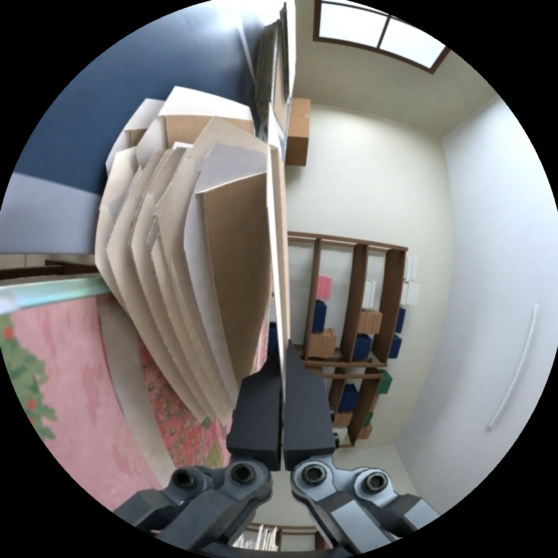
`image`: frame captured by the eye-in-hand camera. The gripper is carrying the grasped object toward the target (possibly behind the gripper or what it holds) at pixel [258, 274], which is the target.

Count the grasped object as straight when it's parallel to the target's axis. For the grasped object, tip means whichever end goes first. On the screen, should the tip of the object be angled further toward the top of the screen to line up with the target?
Yes
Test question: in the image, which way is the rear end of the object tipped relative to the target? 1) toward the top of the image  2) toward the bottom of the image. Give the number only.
1
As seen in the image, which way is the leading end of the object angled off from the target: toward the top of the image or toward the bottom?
bottom
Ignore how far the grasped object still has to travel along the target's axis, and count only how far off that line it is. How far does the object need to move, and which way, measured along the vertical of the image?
2.0 mm toward the bottom
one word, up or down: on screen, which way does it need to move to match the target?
down
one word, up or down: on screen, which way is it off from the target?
up
